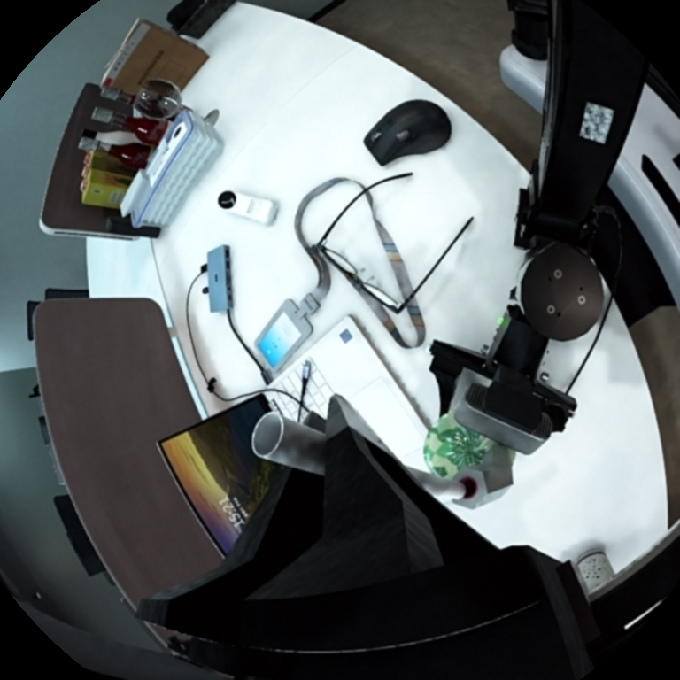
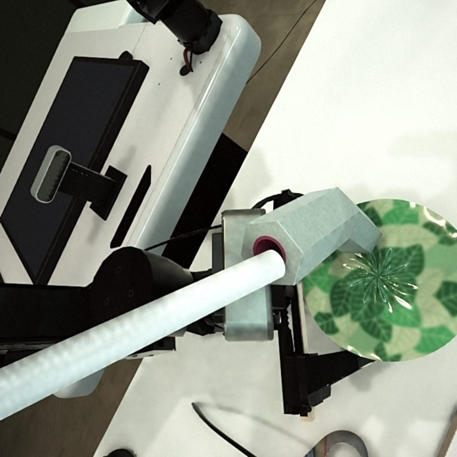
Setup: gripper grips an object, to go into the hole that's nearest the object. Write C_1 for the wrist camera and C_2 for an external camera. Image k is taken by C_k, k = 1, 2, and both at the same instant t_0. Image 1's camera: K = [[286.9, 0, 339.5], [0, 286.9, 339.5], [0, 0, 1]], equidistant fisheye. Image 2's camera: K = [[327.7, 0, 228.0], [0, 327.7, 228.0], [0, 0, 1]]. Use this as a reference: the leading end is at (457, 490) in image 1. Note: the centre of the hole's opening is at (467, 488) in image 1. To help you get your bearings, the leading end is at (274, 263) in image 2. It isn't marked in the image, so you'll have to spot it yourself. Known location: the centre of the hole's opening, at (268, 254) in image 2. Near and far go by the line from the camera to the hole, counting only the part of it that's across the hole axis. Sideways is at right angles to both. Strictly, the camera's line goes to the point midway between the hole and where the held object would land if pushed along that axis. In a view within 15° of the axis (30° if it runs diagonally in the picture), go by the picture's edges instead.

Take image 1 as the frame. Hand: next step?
Swing the object's tail end 7° toward the bottom of the picture and 13° away from the viewer, pivoting on its leading end. Shift the object 5 mm toward the viewer. Then push it straight in.
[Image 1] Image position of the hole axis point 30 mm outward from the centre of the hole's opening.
(444, 493)
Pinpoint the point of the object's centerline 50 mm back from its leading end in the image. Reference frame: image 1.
(431, 485)
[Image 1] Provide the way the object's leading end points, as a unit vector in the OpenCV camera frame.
[0.61, 0.50, 0.62]
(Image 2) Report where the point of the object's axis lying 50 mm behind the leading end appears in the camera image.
(154, 321)
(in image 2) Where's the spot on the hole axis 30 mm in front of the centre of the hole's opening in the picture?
(219, 286)
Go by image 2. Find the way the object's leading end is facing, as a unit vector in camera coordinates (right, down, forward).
[0.81, -0.30, 0.50]
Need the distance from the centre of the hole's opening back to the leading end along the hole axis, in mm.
4 mm
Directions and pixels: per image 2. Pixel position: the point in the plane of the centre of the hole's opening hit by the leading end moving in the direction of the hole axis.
(280, 259)
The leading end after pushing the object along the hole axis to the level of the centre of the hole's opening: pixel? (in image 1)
(460, 490)
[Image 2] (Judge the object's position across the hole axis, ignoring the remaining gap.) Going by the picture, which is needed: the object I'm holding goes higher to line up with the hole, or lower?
higher
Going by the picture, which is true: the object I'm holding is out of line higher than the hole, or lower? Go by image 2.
lower
